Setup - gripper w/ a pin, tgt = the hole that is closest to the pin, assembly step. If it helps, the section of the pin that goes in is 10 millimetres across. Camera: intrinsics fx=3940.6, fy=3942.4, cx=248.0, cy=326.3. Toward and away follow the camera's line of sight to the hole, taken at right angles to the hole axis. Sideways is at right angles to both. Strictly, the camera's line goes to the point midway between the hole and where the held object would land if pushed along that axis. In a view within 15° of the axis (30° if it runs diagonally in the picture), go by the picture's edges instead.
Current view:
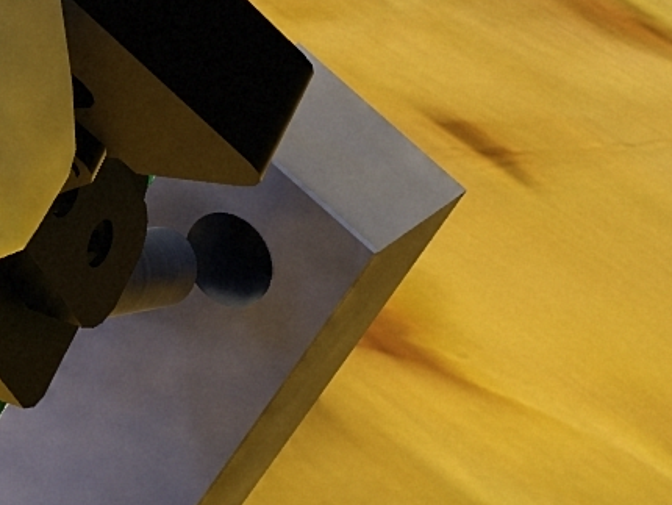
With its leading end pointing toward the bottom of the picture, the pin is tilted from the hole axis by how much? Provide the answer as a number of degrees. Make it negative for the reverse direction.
11

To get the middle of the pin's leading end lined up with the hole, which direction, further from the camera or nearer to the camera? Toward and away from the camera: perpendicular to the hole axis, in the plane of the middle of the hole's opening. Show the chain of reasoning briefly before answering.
Leading end at (167, 265), hole at (228, 260)
Gap along the axis ≈ 9.9 mm
Pushed straight in, it lands at (207, 239)
Its miss has a component of 5.9 px further from the camera
Scale that way ≈ 6.32 px/mm
Offset = 5.9 / 6.32 = 0.9 mm
=> nearer

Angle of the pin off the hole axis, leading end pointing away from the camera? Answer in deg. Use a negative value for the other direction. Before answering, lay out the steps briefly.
Leading end at (167, 265)
10 mm back along its center line: (127, 272)
If it were straight, that would be at (125, 293)
The difference has a component of 11.8 px nearer to the camera
At about 6.41 px/mm, that's 11.8 / 6.41 = 1.8 mm
Its rear end leans asin(1.8 / 10) = 10° that way, so its leading end points further from the camera
=> 10
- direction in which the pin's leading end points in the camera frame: [0.46, -0.09, 0.88]
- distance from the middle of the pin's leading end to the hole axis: 3.7 mm
